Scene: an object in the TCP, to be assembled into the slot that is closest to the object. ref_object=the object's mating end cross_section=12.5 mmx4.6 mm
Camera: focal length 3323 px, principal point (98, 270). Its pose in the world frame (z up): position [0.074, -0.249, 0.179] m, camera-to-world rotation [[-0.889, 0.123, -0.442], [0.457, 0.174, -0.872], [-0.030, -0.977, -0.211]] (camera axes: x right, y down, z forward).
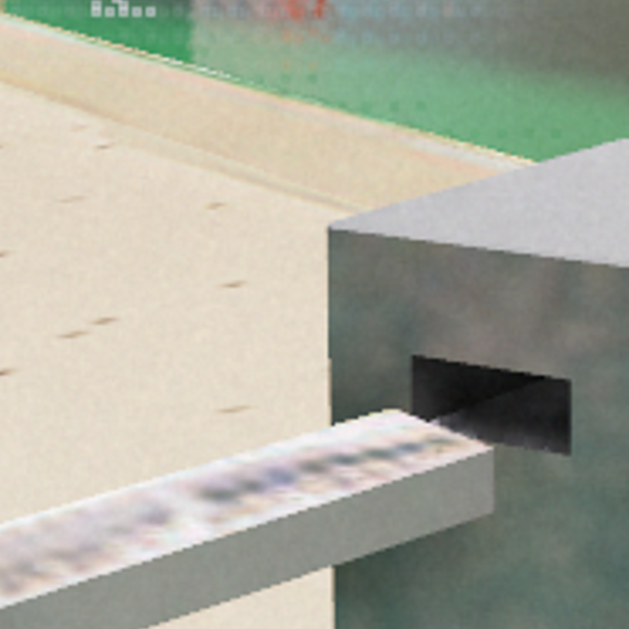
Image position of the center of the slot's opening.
(489, 404)
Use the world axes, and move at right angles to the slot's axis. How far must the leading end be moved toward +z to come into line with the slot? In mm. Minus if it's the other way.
3.4
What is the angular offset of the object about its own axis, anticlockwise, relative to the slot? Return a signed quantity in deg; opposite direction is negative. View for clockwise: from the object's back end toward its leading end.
-1
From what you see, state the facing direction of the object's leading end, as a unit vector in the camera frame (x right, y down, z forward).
[0.80, -0.20, 0.57]
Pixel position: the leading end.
(450, 456)
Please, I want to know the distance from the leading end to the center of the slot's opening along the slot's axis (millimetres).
2.7 mm
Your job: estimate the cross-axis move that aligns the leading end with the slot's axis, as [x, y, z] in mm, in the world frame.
[-0.6, 1.3, 3.4]
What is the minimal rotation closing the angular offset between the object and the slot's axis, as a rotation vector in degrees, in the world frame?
[1, -2, 13]
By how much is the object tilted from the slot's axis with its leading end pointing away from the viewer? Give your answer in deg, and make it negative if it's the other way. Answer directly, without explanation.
-13
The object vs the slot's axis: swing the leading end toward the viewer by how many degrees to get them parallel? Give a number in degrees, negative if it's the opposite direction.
-13
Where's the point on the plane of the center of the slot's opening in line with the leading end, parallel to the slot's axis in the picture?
(472, 448)
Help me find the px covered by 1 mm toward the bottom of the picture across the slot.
14.3
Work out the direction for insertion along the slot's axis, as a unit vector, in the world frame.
[-0.92, -0.38, 0.00]
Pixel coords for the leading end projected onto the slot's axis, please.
(467, 412)
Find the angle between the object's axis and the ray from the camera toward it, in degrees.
50°
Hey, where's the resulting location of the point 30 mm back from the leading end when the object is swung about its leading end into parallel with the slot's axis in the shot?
(180, 561)
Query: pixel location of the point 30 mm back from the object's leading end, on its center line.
(109, 562)
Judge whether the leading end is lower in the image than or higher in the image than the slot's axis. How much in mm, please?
lower, 2.4 mm
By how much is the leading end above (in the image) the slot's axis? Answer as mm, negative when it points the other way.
-2.4
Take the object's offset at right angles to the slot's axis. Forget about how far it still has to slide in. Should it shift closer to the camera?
Yes
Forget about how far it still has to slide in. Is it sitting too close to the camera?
No
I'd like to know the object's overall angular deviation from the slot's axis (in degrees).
13°
